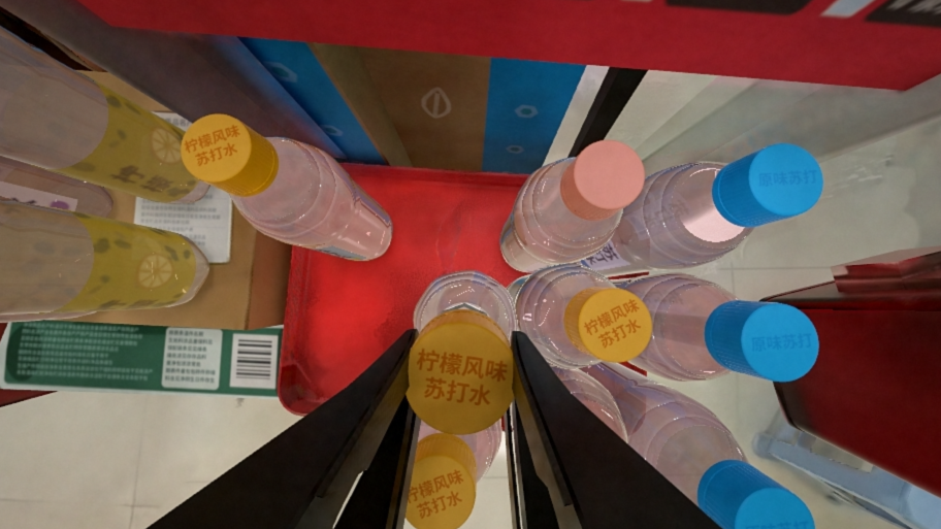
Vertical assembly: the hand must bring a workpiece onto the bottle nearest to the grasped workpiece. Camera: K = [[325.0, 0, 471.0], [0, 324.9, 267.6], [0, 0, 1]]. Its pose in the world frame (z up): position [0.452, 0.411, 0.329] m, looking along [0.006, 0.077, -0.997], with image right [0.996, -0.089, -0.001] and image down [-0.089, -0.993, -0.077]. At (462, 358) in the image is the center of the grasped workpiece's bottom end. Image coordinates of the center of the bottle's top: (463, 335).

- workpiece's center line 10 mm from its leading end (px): (461, 368)
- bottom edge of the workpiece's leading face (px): (462, 407)
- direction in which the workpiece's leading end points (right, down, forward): [0.00, -0.01, 1.00]

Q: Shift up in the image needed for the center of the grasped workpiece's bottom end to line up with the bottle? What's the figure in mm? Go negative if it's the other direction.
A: +3.6

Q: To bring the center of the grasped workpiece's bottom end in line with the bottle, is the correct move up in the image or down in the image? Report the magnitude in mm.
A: up, 3.6 mm

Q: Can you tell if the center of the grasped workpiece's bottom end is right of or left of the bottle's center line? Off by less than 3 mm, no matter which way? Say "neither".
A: neither

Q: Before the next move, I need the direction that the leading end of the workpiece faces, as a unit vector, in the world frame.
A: [0.01, 0.09, -1.00]

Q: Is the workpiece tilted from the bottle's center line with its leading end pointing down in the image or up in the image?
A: up

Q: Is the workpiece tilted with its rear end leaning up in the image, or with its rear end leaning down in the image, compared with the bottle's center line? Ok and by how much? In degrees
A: down, 5°

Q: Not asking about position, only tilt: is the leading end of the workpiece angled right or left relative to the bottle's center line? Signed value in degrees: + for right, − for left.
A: 0

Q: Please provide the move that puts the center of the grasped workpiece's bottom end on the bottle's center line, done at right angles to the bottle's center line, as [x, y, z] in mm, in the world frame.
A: [-0.1, 3.6, 0.0]
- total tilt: 5°
